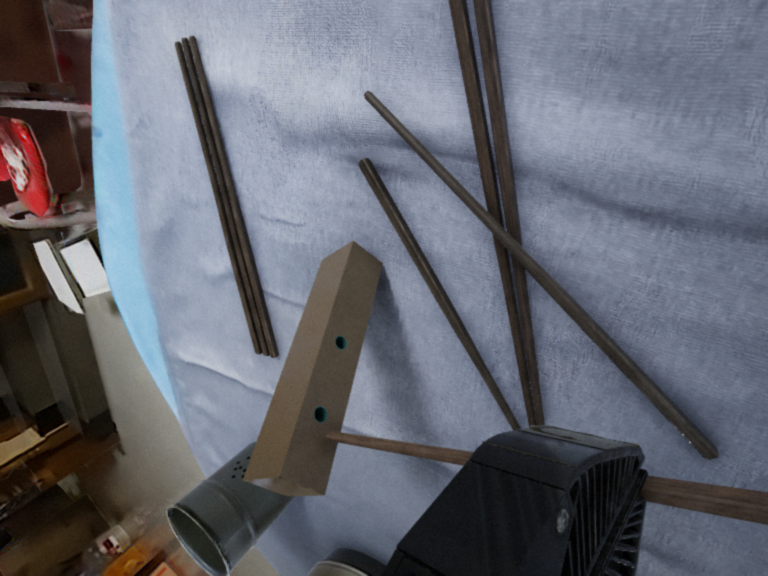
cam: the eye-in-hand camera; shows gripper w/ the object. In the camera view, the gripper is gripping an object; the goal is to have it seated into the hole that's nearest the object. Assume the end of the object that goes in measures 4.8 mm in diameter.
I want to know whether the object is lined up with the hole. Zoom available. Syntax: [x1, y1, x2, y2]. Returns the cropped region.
[290, 400, 390, 500]
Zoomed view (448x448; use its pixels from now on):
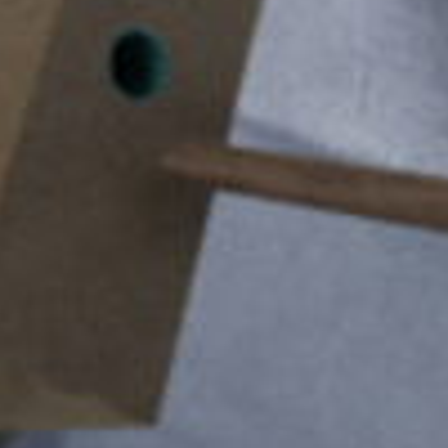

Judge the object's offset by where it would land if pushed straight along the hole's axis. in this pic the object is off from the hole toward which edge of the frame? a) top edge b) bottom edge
b

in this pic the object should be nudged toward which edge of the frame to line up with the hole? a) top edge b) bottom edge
a

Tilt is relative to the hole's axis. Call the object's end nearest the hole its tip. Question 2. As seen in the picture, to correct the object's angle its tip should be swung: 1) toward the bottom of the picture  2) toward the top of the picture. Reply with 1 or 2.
1

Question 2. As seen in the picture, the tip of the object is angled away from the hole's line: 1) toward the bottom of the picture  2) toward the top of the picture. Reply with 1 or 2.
2

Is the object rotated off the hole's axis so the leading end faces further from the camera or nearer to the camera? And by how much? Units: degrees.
5.3° nearer
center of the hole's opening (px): (137, 64)
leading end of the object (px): (171, 159)
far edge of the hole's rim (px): (163, 60)
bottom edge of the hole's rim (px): (142, 98)
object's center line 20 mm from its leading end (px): (309, 182)
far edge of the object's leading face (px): (187, 155)
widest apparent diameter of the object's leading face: 46 px
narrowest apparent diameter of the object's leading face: 31 px
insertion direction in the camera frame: [-0.68, 0.32, 0.66]
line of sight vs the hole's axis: 36.1°
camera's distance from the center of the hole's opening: 22.5 cm
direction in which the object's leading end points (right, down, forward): [-0.77, 0.10, 0.63]
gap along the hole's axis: 3.9 mm
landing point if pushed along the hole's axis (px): (149, 163)
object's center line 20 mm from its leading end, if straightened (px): (291, 138)
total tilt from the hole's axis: 13.9°
